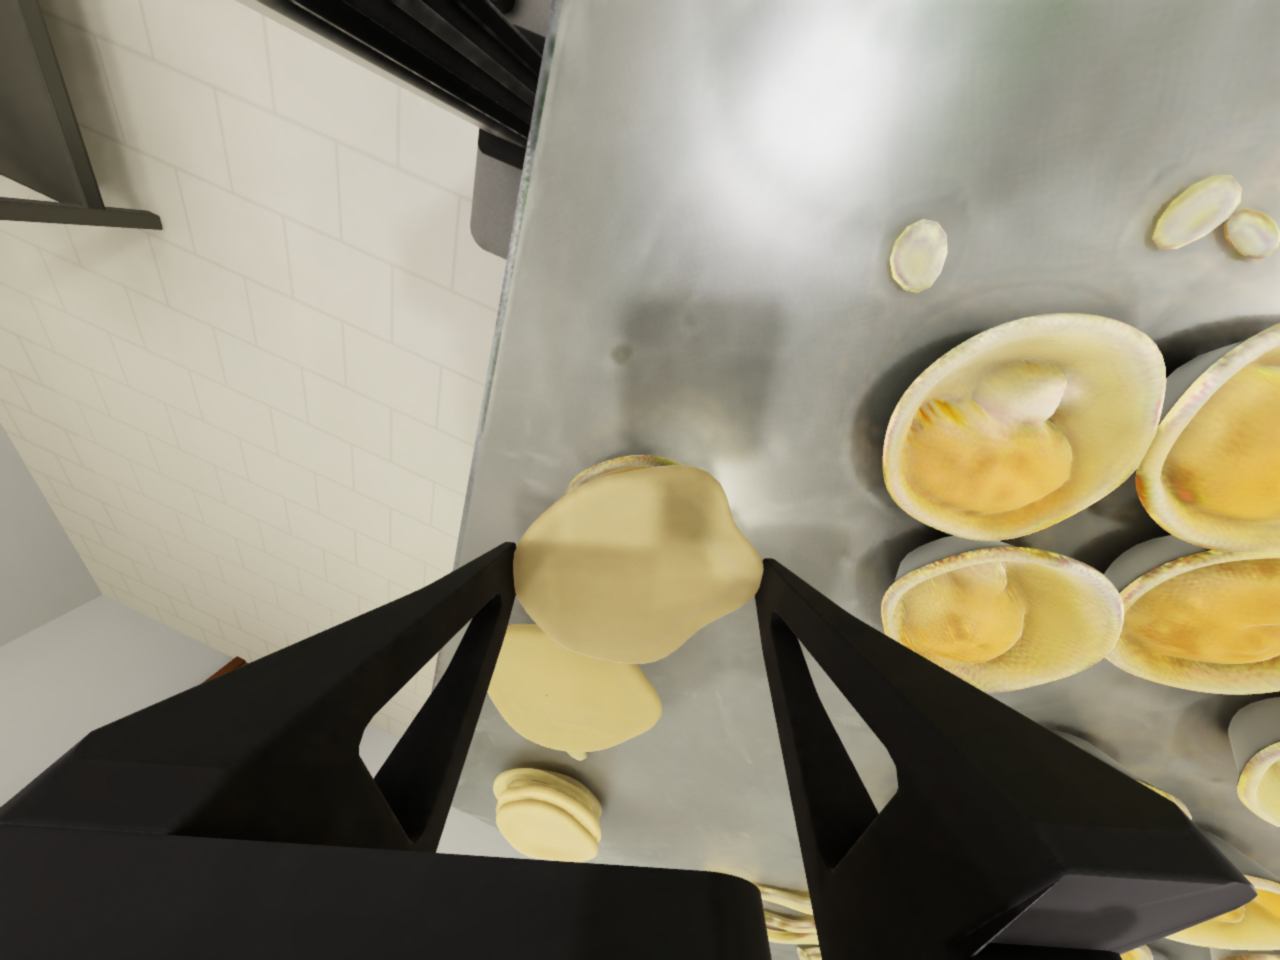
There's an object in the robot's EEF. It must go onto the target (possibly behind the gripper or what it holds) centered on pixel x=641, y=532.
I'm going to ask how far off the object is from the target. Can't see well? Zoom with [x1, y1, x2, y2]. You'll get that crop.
[460, 270, 880, 690]
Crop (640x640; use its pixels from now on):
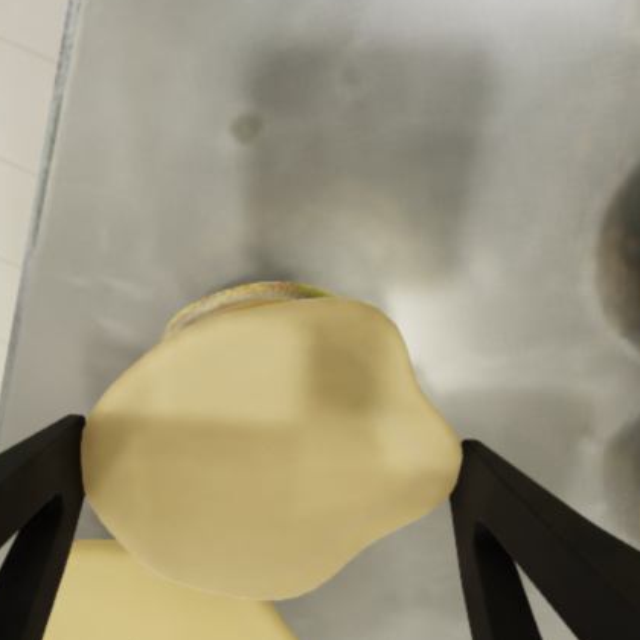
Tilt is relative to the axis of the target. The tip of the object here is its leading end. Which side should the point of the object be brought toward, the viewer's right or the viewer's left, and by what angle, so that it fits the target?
The viewer's right, 11°
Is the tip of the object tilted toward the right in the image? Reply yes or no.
no
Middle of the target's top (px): (277, 399)
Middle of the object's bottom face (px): (280, 439)
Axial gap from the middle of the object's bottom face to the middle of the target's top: 9.4 mm
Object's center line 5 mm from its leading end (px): (279, 456)
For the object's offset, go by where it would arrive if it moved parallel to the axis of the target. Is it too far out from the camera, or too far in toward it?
Too far out from the camera, 1.3 mm.
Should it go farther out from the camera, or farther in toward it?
Farther in toward the camera, 1.3 mm.
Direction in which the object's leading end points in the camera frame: [0.03, -0.48, 0.87]
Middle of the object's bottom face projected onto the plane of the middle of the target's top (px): (290, 410)
